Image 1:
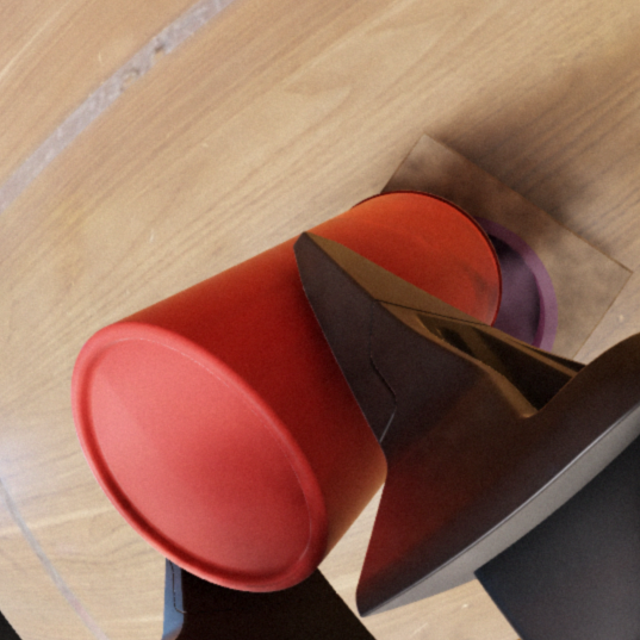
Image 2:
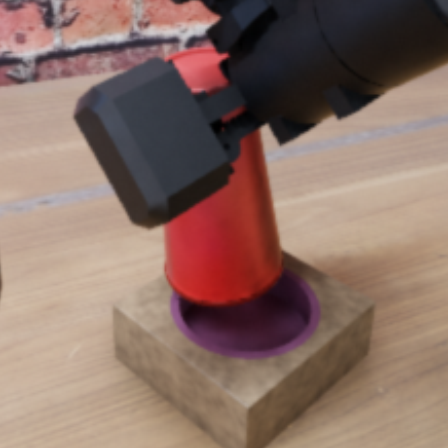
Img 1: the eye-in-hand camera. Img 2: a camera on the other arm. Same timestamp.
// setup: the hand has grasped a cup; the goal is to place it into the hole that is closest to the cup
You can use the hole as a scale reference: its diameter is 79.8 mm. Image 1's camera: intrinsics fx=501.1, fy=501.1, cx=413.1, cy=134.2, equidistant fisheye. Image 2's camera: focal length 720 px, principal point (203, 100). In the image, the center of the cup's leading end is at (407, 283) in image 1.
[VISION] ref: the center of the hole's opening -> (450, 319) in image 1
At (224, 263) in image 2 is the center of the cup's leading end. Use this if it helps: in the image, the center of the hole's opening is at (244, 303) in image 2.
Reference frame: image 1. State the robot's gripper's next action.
Tilt the cup's back end 6° to the right and 6° toward the top of the picture, pivoting on its leading end. Move the cup 15.6 mm to the right and 17.3 mm toward the bottom of the picture. Then slide it straight in.
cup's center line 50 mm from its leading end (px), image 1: (364, 321)
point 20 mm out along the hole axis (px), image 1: (446, 329)
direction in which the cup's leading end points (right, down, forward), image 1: [0.25, 0.05, 0.97]
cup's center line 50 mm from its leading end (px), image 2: (216, 199)
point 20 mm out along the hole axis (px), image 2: (246, 277)
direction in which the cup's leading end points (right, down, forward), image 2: [0.11, 0.87, 0.49]
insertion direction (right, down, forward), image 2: [-0.02, 0.91, 0.41]
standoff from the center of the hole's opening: 15.0 mm
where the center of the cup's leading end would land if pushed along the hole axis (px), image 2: (223, 282)
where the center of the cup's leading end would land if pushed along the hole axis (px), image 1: (413, 278)
